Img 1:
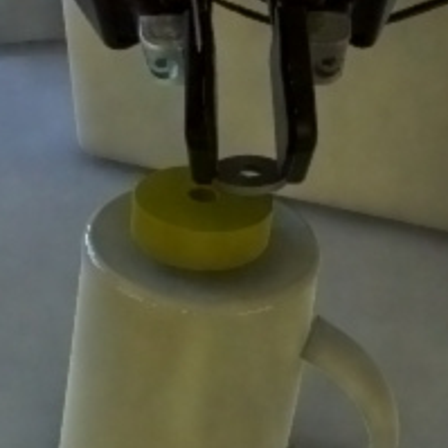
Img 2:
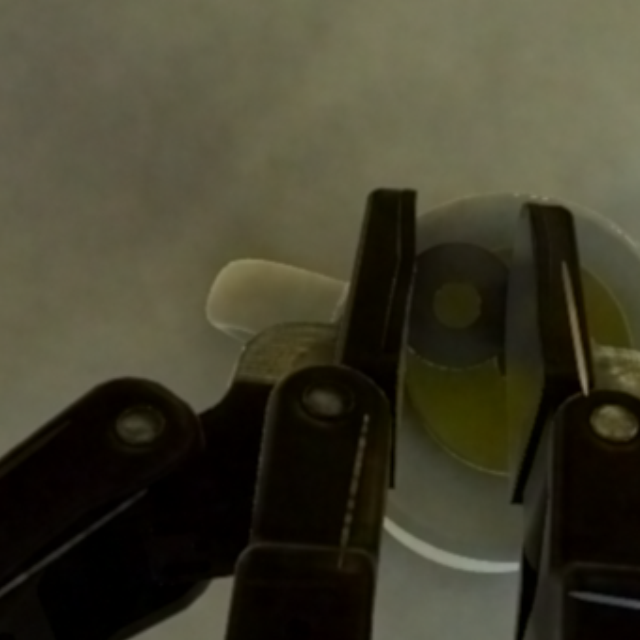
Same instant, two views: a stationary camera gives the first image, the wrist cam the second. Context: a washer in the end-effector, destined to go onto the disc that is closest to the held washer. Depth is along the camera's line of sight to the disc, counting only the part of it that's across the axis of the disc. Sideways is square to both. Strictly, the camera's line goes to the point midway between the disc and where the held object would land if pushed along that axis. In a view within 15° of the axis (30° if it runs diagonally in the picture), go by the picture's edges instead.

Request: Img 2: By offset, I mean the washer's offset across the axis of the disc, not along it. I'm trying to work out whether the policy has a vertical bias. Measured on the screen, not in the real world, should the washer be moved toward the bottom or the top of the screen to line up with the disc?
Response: Bottom

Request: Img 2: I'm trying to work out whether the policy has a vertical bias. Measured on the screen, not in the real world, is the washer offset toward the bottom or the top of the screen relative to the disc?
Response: Top

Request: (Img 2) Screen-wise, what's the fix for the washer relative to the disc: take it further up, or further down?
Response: Take it further down on the screen.

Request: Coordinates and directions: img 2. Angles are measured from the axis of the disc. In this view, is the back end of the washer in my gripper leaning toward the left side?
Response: No

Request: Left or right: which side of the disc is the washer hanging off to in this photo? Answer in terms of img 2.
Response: left

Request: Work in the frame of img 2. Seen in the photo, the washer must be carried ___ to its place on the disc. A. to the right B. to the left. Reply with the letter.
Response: A

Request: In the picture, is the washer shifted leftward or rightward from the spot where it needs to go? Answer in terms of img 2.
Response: It's shifted leftward.
